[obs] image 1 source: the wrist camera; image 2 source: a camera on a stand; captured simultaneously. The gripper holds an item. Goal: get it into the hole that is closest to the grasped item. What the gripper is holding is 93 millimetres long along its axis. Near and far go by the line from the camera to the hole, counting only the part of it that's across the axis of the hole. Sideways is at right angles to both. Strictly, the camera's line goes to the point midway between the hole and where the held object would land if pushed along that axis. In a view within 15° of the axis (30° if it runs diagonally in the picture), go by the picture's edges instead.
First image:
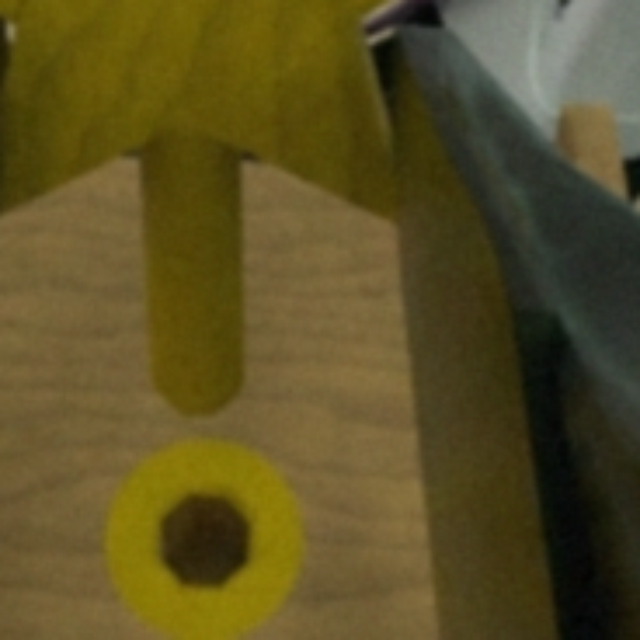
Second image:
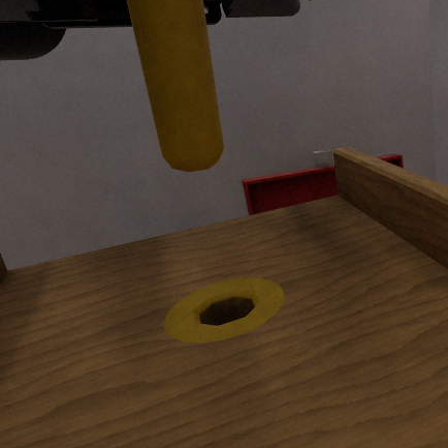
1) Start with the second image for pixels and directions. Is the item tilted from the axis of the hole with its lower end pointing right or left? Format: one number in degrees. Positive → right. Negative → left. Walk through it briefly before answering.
Lower end at [195, 162]
20 mm back along its center line: [174, 49]
If it were straight, that would be at [169, 45]
The difference has a component of 4.3 px right
At about 6.76 px/mm, that's 4.3 / 6.76 = 0.6 mm
Its upper end leans asin(0.6 / 20) = 2° that way, so its lower end points left
Answer: -2
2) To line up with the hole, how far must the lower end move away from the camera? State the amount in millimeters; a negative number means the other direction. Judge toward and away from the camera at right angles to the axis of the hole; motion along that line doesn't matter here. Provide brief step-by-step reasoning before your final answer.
The second image: lower end at [195, 162], hole at [226, 306]
The first image: lower end at [199, 389], hole at [204, 536]
Let g be the gap along the axis, d the offset away from the second image's camera, and s the offset to the right in the second image
s ≈ 0.2 mm
In the second image it looks 26.6 mm out along the axis: 0.87 g + 0.49 d = 26.6
In the first image it looks 14.5 mm out along the axis: 0.38 g - 0.91 d + 0.15 s = 14.5
Solving: g = 32.0 mm, d = -2.5 mm
Answer: 2.5
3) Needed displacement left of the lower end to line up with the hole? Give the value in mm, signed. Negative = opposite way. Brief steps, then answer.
Lower end at [195, 162], hole at [226, 306]
Gap along the axis ≈ 31.9 mm
Pushed straight in, it lands at [228, 312]
Its miss has a component of 0.9 px right
Scale that way ≈ 5.21 px/mm
Offset = 0.9 / 5.21 = 0.2 mm
Answer: 0.2
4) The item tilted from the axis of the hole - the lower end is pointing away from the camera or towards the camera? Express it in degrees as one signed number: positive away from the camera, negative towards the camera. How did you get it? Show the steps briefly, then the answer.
If it were straight, the item would be seen about 78° from end-on
It's seen about 63° from end-on
Its upper end leans 78 - 63 = 15° towards the camera, so its lower end points away from the camera
Answer: 15
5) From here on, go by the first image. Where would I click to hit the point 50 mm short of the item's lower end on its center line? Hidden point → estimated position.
[185, 10]
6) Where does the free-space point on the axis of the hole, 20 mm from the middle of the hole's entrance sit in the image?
[200, 462]
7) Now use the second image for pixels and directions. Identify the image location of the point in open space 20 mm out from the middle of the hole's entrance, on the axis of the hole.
[206, 218]
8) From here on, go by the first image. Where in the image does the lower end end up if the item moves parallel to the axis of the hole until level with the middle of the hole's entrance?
[205, 513]
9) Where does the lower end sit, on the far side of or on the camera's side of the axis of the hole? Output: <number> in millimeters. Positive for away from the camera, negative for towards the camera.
2.7
